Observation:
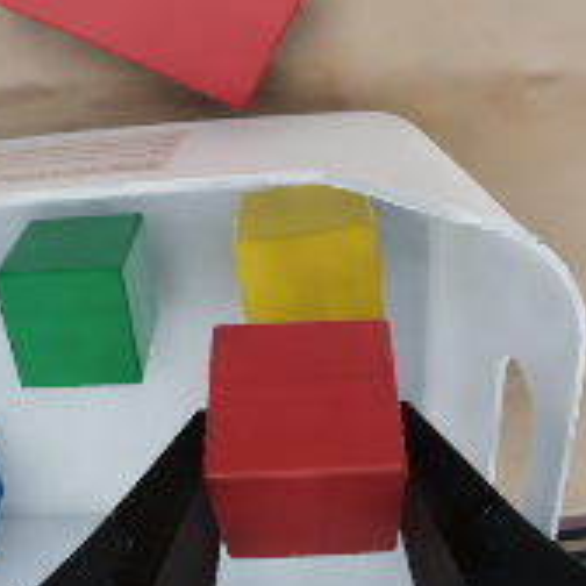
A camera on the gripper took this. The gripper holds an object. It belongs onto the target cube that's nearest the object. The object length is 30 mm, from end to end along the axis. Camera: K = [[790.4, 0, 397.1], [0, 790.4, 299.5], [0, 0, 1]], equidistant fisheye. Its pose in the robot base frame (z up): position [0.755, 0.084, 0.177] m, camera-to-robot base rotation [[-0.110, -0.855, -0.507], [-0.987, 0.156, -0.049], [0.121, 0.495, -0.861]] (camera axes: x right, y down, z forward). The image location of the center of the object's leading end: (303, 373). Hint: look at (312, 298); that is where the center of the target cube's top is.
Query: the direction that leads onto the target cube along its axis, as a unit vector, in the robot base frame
[0.00, 0.00, -1.00]

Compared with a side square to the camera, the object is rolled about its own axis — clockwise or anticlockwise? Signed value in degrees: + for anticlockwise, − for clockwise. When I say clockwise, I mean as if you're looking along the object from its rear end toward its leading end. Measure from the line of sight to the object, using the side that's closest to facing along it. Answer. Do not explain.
1.0

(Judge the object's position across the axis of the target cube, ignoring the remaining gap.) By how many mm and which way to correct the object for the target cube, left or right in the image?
2 mm right

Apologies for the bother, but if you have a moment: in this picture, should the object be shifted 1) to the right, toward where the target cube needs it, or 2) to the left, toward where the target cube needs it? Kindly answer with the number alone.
1

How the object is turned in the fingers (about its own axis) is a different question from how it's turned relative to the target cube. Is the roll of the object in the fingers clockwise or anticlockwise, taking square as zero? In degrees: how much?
0.7° clockwise

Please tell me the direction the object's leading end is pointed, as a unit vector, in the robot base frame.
[0.30, -0.05, -0.95]

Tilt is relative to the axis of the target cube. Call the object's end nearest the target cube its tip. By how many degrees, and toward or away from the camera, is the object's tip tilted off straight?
17.5 degrees, toward the camera.

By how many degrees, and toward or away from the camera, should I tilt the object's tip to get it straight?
17.5 degrees, away from the camera.

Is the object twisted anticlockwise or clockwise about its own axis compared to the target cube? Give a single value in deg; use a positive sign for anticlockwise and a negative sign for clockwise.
-5.3

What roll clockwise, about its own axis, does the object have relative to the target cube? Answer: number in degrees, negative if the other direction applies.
5.3

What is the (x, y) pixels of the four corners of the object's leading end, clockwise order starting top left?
(211, 322), (389, 315), (382, 415), (230, 422)

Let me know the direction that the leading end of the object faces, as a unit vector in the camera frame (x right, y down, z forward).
[-0.10, -0.73, 0.67]

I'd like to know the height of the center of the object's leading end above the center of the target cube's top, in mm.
27

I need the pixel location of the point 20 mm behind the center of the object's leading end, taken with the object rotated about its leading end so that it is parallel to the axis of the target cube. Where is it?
(306, 443)

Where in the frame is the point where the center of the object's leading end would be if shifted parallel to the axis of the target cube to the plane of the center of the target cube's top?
(300, 298)
